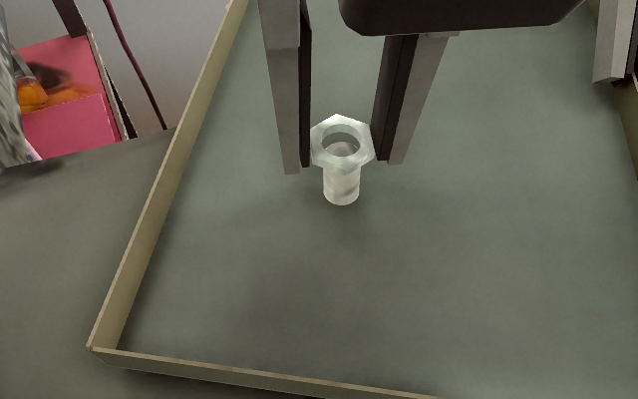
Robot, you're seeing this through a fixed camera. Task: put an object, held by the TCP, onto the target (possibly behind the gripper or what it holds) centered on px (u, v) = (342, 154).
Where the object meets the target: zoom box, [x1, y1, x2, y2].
[300, 100, 410, 210]
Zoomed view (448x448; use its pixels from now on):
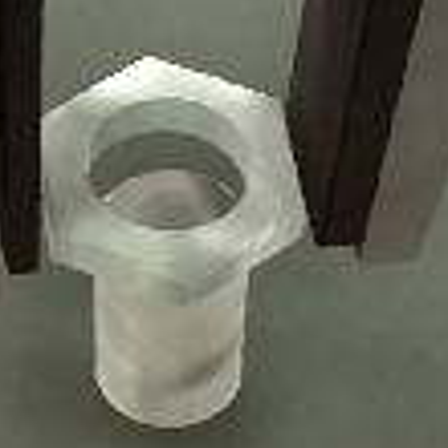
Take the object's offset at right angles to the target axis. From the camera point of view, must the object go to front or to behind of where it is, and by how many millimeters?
To front, 0.9 mm
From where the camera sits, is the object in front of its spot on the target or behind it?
behind
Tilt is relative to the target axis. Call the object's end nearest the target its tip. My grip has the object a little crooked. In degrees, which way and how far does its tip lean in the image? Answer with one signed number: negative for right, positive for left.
2.7°
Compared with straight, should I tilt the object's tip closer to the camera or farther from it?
Closer to the camera.
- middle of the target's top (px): (172, 222)
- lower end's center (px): (165, 194)
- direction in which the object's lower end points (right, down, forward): [-0.02, 0.51, 0.86]
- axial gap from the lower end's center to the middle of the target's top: 1.9 mm
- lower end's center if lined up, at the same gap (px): (173, 204)
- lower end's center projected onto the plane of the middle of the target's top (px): (165, 212)
